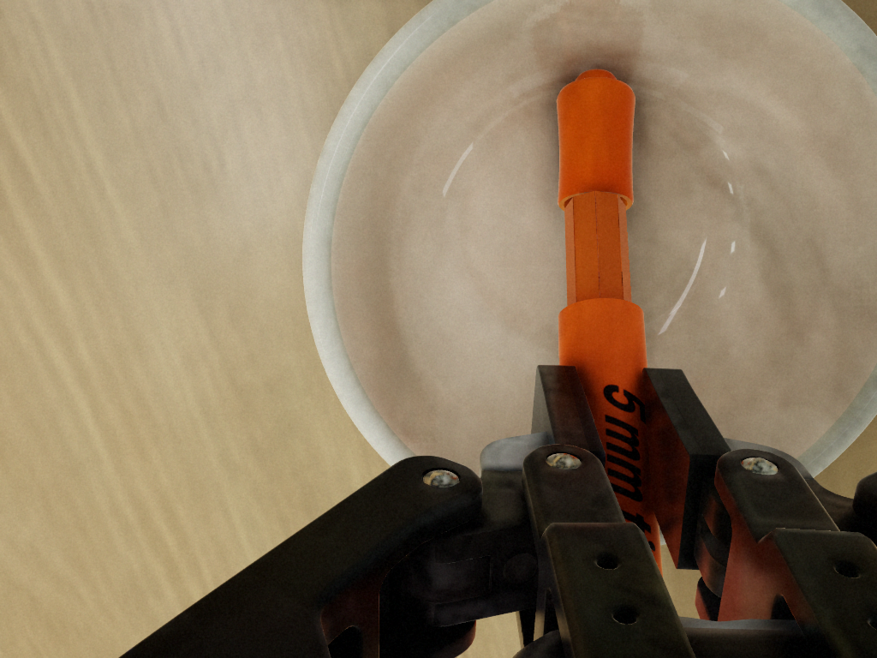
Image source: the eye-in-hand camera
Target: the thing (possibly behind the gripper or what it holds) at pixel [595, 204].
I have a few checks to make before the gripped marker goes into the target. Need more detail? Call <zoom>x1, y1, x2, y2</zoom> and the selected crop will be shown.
<zoom>370, 130, 720, 480</zoom>
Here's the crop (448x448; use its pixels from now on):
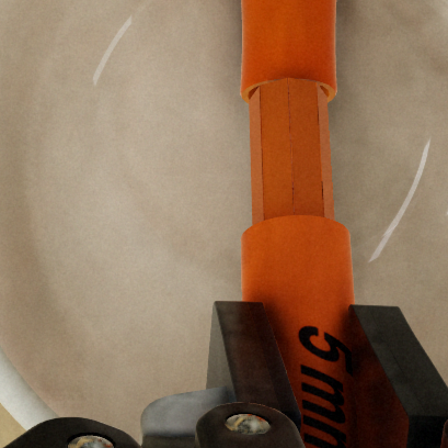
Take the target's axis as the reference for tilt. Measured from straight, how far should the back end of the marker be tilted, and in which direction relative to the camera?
12°, away from the camera
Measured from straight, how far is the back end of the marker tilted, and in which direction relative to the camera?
12°, toward the camera
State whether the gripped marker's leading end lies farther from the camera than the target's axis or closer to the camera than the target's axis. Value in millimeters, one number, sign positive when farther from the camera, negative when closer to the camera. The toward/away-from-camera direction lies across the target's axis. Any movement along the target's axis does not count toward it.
-10.0
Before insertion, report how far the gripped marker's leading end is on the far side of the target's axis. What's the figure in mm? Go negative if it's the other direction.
-10.0
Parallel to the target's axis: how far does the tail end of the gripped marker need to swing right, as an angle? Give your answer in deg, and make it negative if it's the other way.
-2
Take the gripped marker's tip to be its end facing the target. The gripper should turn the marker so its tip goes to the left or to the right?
So the tip goes to the right.
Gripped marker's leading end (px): (287, 98)
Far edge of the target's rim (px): (288, 108)
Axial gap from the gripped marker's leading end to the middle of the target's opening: 4.4 mm
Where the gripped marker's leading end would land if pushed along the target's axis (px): (287, 75)
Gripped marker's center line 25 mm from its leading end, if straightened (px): (287, 238)
